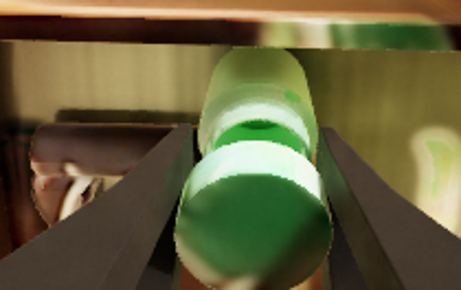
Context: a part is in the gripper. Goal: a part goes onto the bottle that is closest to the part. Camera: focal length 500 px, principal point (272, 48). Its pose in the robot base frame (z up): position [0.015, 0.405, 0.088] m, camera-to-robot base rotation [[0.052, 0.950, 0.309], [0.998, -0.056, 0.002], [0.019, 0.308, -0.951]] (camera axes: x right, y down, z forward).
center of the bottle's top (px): (257, 166)
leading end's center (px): (254, 201)
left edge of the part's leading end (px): (182, 200)
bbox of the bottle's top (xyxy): [202, 115, 312, 213]
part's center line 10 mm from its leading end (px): (253, 235)
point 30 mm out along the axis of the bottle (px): (256, 262)
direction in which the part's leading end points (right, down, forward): [-0.03, -0.36, 0.93]
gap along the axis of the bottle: 10.2 mm
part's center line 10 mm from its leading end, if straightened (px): (253, 233)
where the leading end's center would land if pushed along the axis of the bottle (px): (254, 173)
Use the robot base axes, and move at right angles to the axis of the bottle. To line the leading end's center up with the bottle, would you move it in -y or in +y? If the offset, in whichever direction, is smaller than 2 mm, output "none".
none
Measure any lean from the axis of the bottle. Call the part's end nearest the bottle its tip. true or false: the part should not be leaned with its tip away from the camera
false
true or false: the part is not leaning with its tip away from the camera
true
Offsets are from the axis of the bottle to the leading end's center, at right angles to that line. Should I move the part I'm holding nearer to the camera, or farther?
I should move it nearer.
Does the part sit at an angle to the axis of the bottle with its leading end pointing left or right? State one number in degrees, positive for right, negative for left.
-1
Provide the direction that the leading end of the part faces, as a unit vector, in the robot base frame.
[-0.06, 0.00, -1.00]
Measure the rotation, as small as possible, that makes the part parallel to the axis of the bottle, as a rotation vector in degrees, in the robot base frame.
[0, -3, 0]
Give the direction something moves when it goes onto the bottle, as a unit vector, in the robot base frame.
[0.00, 0.00, -1.00]
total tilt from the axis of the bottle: 3°
